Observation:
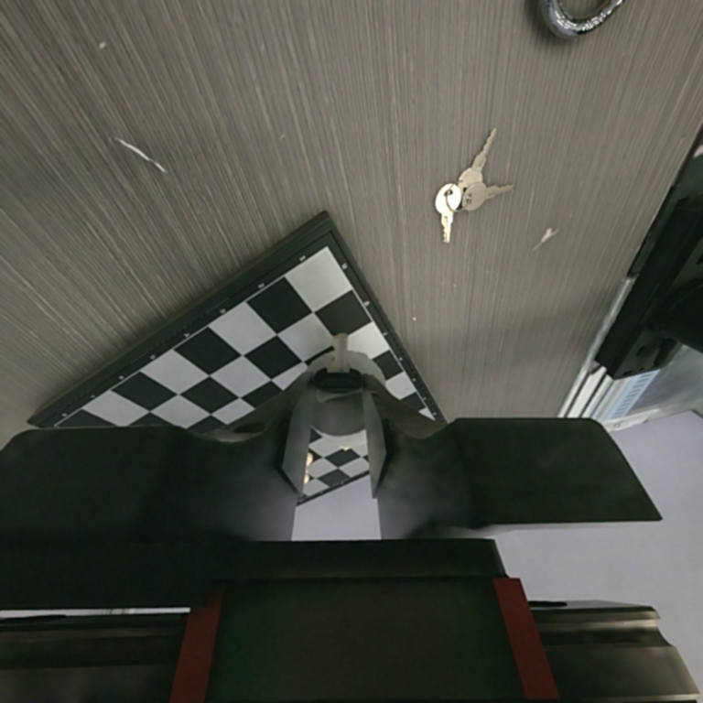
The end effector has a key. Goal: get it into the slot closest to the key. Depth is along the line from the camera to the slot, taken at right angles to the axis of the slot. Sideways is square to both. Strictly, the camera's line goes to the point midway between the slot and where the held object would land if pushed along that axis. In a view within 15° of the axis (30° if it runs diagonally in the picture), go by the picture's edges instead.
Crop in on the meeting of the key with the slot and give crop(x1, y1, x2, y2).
crop(270, 310, 390, 430)
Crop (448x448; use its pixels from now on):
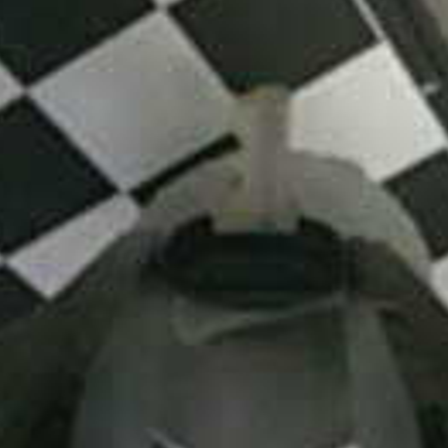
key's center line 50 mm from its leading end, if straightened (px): (198, 155)
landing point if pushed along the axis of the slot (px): (256, 297)
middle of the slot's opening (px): (266, 298)
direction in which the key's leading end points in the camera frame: [-0.05, 0.44, 0.89]
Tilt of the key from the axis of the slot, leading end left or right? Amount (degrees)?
left, 7°
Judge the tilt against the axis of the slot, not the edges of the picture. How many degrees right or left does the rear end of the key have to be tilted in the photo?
7° left.
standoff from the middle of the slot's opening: 2 mm
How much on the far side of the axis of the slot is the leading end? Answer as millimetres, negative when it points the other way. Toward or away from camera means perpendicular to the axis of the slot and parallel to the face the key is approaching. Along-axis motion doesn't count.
1
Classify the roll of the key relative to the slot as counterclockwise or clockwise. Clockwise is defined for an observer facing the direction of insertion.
clockwise
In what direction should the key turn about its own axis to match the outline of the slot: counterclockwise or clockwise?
counterclockwise
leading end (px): (254, 294)
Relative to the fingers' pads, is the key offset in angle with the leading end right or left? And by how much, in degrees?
left, 1°
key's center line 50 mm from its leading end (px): (255, 153)
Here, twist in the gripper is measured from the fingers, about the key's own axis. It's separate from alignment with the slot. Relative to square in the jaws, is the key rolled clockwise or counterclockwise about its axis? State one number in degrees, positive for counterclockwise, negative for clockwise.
-1
